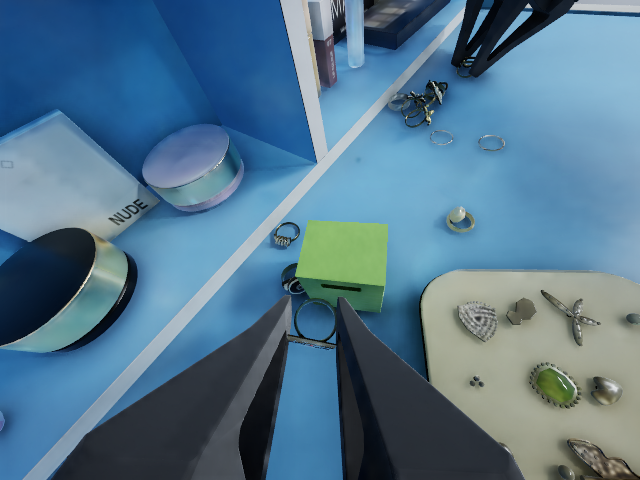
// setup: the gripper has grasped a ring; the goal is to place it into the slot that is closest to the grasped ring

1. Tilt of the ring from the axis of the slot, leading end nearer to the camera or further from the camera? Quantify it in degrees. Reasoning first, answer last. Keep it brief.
If it were straight, the ring would be seen about 75° from end-on
It's seen about 75° from end-on
Its back end leans 75 - 75 = 0°
Answer: 0°
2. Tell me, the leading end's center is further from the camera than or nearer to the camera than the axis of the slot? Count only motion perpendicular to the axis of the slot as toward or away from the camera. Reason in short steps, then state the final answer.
Leading end at (319, 298), slot at (340, 287)
Gap along the axis ≈ 9.1 mm
Pushed straight in, it lands at (323, 280)
Its miss has a component of 4.2 px nearer to the camera
Scale that way ≈ 0.66 px/mm
Offset = 4.2 / 0.66 = 6.4 mm
Answer: Nearer
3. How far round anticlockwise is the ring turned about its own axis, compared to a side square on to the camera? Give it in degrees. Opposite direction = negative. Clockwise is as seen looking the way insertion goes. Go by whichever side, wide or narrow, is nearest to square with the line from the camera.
-1
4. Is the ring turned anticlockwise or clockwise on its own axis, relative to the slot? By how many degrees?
Clockwise, 14°
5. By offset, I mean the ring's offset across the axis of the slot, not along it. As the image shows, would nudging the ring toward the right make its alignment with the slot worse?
No
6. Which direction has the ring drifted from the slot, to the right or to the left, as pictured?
It has drifted to the left.
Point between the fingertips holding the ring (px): (314, 306)
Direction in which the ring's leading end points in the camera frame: [0.18, -0.86, 0.48]
